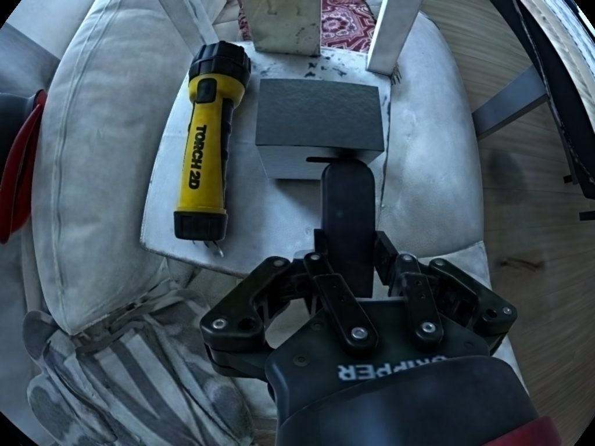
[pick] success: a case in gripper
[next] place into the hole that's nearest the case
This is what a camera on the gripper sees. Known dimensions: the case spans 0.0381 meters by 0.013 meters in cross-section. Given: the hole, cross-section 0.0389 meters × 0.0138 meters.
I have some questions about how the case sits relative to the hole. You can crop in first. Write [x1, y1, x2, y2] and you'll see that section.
[210, 110, 440, 340]
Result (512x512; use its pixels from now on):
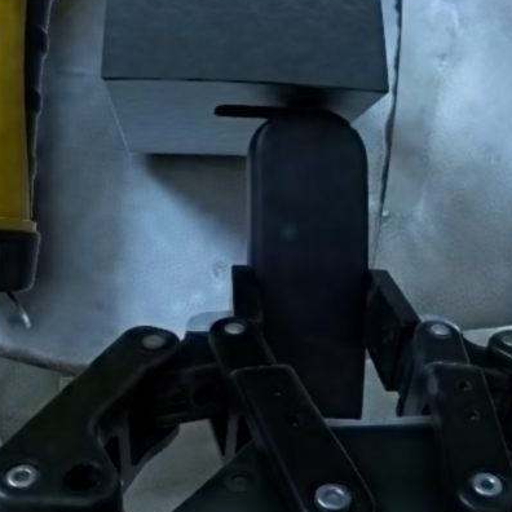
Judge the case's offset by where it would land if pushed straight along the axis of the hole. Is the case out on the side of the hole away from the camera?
No
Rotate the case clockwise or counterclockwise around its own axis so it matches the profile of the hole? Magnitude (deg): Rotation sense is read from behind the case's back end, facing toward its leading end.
3° counterclockwise
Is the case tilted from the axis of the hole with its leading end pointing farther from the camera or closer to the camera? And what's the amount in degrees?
3° closer
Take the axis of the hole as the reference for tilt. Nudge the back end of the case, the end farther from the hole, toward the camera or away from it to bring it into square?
Toward the camera
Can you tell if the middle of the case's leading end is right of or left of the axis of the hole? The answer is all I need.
Right
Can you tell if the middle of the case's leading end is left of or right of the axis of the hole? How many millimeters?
10.7 mm right
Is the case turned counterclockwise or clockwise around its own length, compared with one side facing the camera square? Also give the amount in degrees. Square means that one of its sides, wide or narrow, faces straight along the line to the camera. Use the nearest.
17° clockwise
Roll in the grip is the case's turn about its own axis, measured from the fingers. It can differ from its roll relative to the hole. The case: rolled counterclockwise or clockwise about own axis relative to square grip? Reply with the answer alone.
Clockwise
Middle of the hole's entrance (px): (273, 113)
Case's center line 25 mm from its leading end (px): (307, 187)
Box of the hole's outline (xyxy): [212, 104, 335, 121]
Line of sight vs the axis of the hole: 73°
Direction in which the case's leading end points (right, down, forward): [0.00, -1.00, -0.02]
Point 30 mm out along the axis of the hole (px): (273, 203)
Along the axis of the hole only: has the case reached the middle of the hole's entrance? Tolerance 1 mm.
Yes
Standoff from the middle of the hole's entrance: 0.7 mm
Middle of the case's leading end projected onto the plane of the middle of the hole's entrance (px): (306, 107)
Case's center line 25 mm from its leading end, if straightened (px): (307, 187)
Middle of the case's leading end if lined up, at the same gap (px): (273, 115)
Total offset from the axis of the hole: 12.1 mm
